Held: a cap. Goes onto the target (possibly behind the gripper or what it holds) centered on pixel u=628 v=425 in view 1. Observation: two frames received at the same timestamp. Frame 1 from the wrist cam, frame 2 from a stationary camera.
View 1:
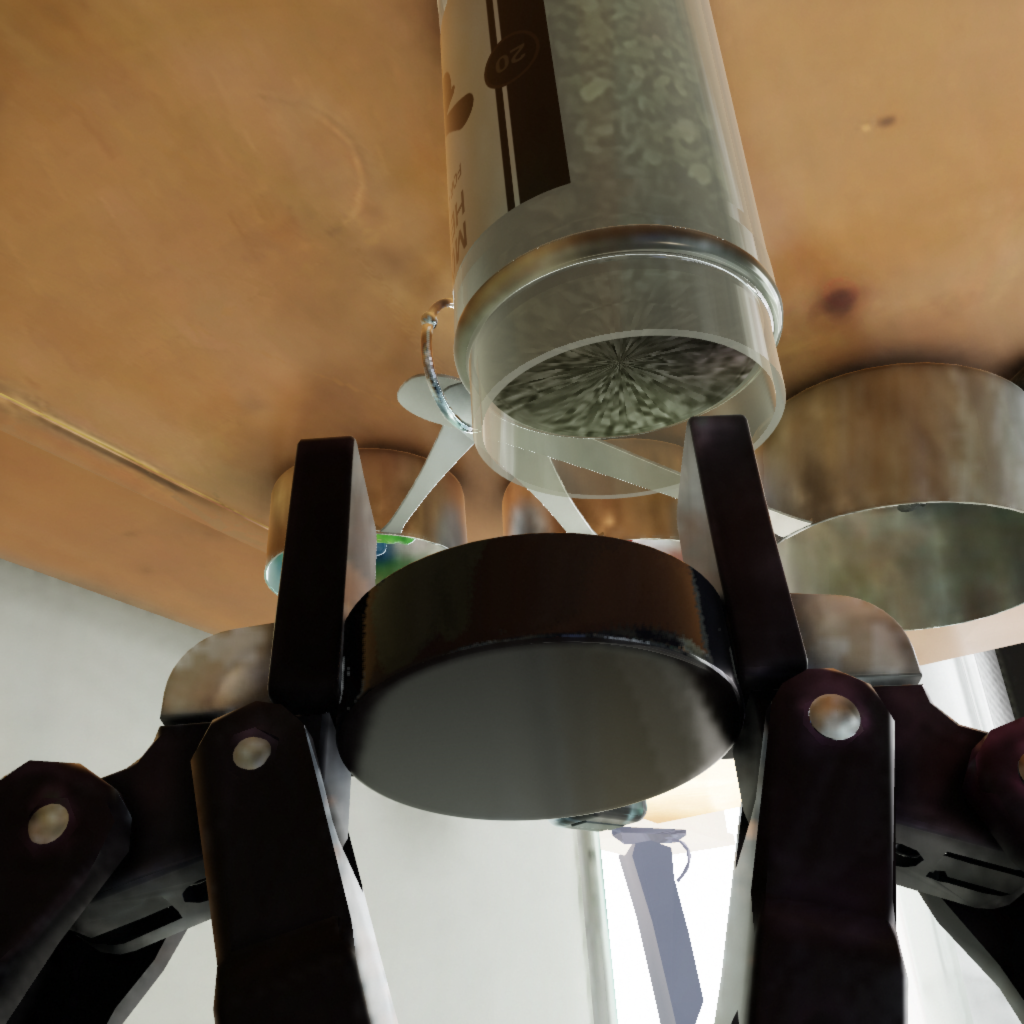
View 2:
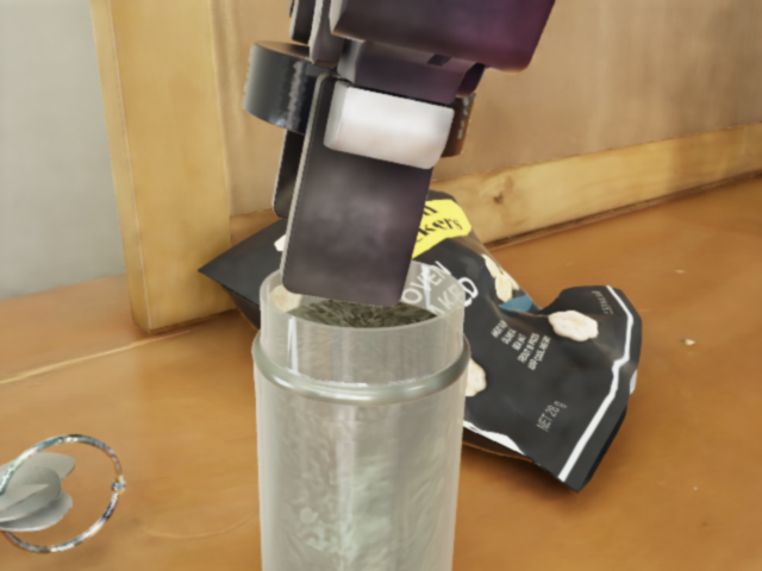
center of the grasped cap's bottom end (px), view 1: (533,646)
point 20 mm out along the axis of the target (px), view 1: (647,567)
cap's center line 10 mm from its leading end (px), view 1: (540,724)
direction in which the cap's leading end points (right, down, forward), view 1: [-0.06, -0.79, 0.61]
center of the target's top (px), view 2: (362,288)
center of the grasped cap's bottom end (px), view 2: (353,127)
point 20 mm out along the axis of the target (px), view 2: (364,188)
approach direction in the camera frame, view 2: [-0.03, 0.93, 0.36]
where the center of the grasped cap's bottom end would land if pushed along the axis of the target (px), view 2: (351,263)
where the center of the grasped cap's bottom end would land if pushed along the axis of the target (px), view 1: (517,434)

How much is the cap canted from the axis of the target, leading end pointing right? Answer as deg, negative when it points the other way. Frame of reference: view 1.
-1.0

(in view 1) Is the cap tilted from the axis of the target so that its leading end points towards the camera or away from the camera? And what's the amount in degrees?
away, 10.4 degrees

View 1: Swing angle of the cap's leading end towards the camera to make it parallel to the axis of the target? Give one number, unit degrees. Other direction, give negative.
10.4

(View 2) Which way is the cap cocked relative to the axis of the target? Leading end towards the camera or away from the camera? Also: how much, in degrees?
towards, 1.3 degrees

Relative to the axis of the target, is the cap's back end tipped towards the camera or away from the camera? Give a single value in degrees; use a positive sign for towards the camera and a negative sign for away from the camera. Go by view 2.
-1.3
